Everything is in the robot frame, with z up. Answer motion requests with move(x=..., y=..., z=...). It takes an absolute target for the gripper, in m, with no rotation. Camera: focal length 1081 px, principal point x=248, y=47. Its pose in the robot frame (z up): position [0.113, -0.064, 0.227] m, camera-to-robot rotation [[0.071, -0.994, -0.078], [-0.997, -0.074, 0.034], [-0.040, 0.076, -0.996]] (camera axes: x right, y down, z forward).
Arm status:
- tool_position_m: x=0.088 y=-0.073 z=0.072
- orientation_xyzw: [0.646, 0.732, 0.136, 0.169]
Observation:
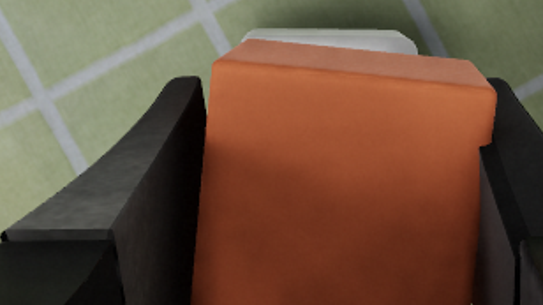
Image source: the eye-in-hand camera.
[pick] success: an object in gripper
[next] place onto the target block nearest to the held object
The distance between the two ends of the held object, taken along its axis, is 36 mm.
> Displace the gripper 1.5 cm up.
move(x=0.088, y=-0.073, z=0.087)
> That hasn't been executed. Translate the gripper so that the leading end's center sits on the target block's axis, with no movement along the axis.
move(x=0.089, y=-0.071, z=0.072)
